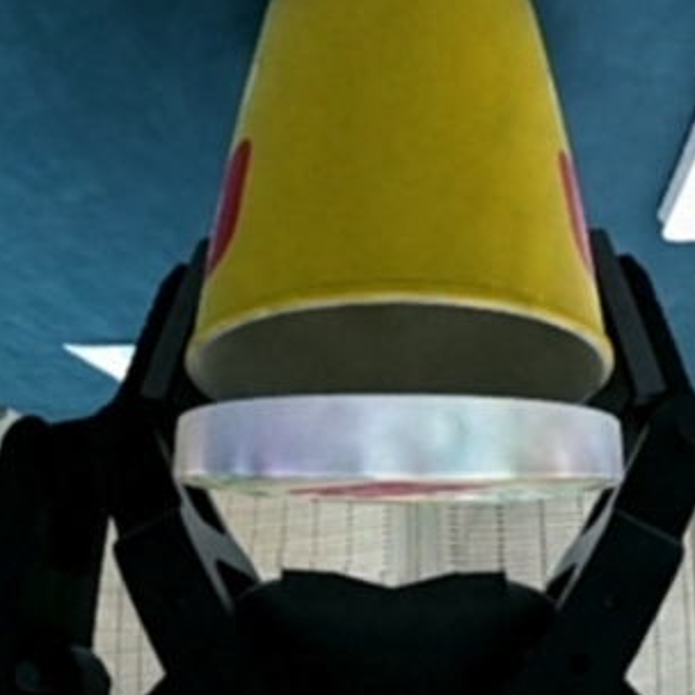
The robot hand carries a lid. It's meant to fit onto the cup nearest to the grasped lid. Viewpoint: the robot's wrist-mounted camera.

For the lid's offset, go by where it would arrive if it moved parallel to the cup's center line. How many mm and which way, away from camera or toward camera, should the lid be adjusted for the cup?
5.6 mm toward the camera.
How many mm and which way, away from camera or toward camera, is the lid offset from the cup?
5.6 mm away from the camera.
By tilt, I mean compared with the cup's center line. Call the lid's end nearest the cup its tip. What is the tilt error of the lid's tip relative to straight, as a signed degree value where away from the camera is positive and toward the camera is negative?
-5°
